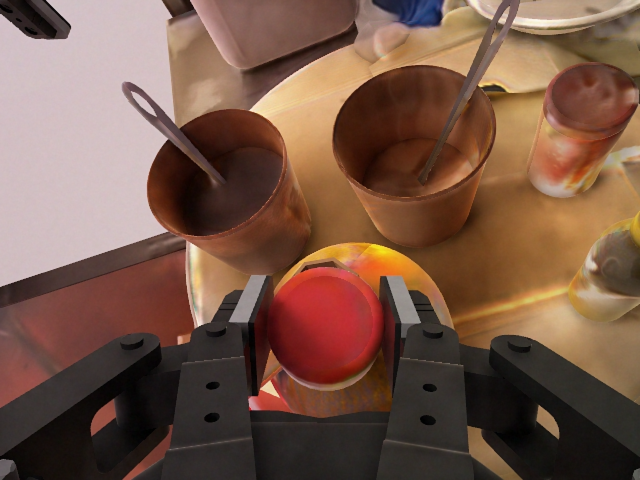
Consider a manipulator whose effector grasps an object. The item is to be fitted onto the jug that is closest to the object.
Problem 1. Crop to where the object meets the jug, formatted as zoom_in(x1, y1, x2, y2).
zoom_in(220, 200, 480, 460)
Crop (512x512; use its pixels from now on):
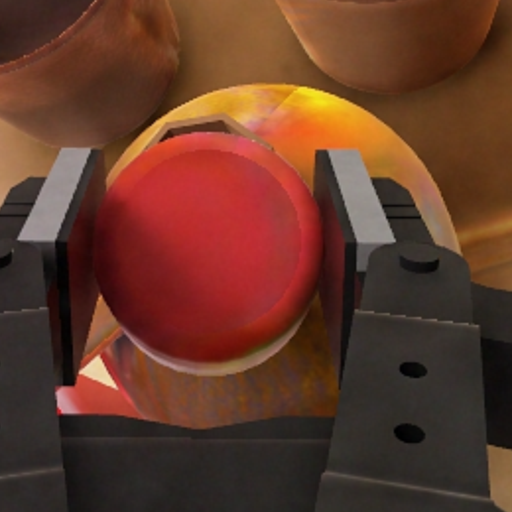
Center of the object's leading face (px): x=209, y=267
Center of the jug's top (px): x=201, y=187
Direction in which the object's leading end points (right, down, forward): [0.02, 0.39, 0.92]
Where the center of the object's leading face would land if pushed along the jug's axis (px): x=218, y=276
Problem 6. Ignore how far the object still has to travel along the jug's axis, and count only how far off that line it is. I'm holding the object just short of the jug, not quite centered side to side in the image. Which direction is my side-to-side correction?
Leftward.
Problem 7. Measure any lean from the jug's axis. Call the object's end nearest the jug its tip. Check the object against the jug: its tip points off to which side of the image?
Left
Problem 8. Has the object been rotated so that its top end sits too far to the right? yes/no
yes
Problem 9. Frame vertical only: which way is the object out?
Toward the bottom
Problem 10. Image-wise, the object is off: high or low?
Low
